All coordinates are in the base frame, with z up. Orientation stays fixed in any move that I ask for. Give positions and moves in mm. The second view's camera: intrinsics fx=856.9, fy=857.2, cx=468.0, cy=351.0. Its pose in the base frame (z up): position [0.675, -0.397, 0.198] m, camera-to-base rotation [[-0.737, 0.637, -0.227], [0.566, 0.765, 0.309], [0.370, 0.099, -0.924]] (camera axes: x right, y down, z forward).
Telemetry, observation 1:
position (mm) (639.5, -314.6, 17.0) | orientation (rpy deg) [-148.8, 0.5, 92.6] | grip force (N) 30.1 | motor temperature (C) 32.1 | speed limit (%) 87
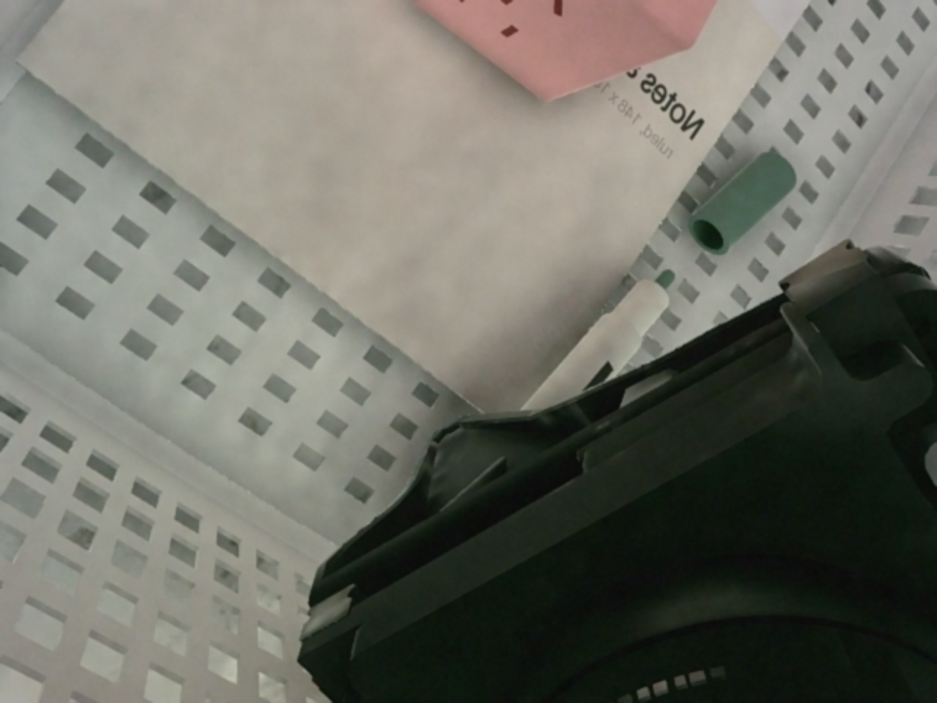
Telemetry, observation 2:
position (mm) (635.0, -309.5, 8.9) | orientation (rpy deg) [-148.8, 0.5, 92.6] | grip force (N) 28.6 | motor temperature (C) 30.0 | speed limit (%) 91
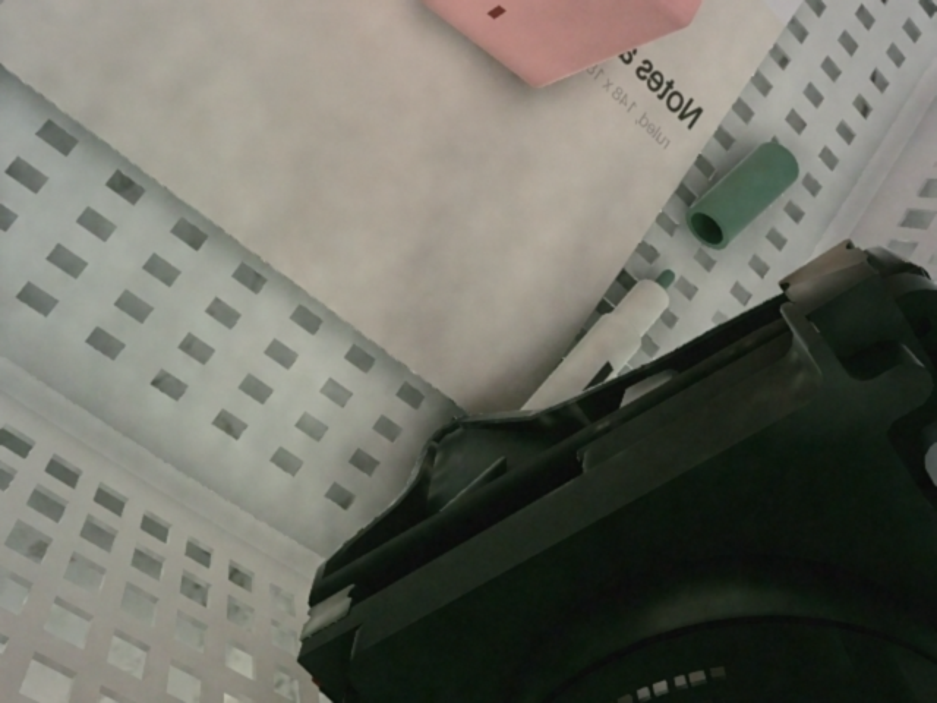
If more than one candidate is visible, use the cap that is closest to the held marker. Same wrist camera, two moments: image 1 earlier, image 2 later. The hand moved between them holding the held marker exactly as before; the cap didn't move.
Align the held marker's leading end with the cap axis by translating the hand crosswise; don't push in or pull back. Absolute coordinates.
(634.7, -314.5, 15.3)

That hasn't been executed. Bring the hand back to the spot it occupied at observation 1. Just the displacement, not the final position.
(4.5, -5.1, 8.1)
